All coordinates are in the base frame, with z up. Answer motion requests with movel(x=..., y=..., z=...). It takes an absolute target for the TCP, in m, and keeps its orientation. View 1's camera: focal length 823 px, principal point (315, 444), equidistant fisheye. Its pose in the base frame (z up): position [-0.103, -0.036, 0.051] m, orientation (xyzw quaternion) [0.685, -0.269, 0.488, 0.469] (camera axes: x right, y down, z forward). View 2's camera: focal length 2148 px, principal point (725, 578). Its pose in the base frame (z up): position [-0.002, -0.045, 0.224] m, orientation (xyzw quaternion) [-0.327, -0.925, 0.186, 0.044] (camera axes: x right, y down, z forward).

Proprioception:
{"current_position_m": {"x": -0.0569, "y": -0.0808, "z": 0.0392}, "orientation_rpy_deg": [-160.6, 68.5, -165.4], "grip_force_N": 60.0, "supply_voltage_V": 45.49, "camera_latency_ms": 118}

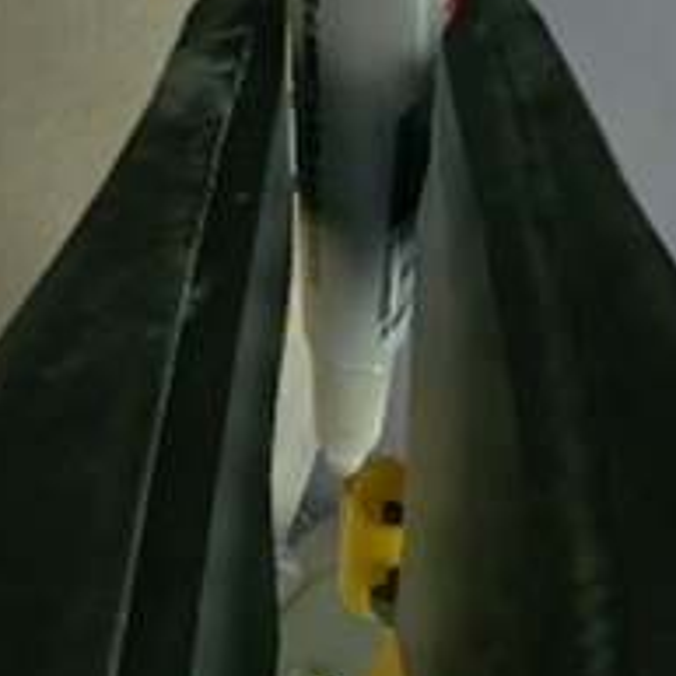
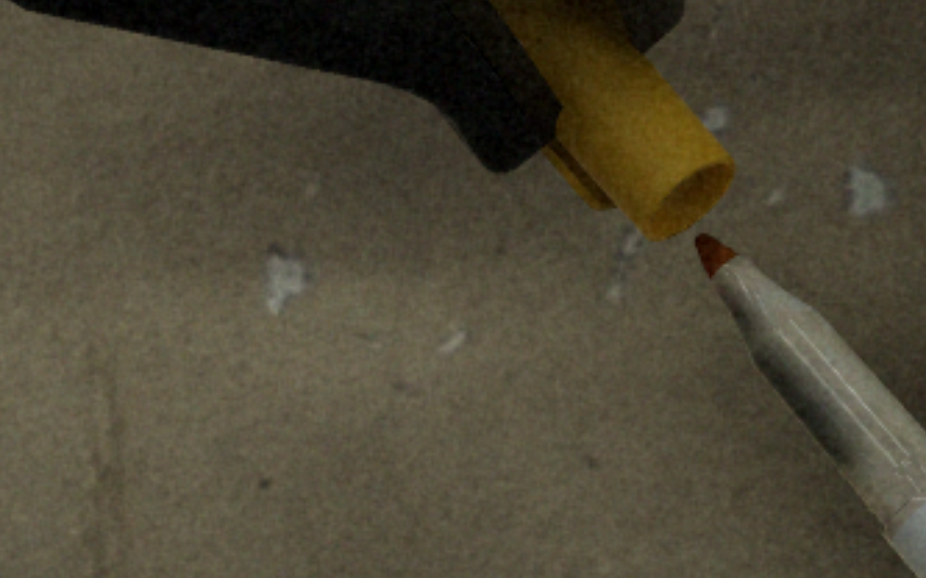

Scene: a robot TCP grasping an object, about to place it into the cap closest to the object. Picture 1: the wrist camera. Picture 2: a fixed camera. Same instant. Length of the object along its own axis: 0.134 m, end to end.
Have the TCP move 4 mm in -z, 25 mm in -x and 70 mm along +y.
movel(x=-0.0819, y=-0.0108, z=0.0352)
